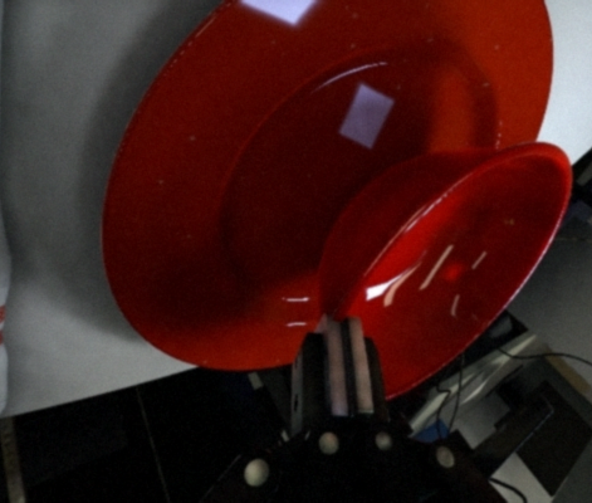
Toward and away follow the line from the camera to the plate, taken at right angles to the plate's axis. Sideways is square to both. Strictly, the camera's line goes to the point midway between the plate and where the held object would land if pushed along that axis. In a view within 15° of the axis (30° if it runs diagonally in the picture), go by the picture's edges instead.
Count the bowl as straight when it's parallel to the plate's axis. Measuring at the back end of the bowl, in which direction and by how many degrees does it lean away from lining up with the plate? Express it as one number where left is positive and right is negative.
-4.0°
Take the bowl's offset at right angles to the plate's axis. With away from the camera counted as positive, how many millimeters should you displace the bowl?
-9.9 mm
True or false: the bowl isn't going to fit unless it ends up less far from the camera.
True
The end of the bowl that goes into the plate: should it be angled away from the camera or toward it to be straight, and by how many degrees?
Toward the camera, 3.7°
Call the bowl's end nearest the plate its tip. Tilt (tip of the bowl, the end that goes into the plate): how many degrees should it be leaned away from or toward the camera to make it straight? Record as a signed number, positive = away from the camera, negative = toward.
-3.7°
